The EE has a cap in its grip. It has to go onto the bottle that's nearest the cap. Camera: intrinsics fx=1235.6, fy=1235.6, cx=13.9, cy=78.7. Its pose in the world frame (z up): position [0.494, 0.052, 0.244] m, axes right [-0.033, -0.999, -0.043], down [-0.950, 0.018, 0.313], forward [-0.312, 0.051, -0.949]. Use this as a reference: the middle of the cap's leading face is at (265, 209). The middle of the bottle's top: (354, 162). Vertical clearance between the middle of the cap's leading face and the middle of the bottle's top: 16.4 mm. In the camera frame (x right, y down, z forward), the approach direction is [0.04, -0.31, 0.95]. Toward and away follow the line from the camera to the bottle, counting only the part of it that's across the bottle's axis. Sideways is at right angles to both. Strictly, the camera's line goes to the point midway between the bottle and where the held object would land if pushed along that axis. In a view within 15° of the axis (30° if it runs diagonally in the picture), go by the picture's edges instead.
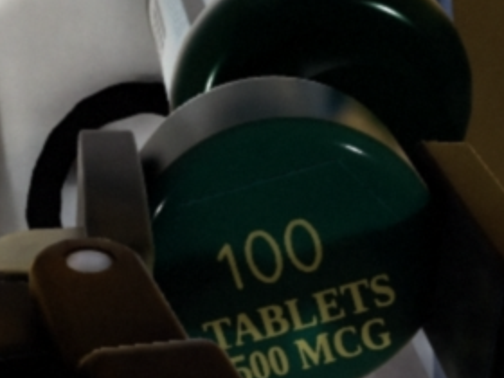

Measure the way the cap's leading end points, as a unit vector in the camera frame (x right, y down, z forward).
[0.05, -0.34, 0.94]
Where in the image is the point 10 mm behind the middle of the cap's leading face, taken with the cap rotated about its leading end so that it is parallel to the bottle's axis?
(277, 240)
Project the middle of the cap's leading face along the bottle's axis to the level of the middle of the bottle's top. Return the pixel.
(249, 164)
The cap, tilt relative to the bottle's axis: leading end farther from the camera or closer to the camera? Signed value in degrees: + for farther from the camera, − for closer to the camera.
-1
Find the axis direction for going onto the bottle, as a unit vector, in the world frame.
[0.00, 0.00, -1.00]
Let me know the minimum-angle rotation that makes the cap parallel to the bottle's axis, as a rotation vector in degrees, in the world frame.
[1, 2, 0]
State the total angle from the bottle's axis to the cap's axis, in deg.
2
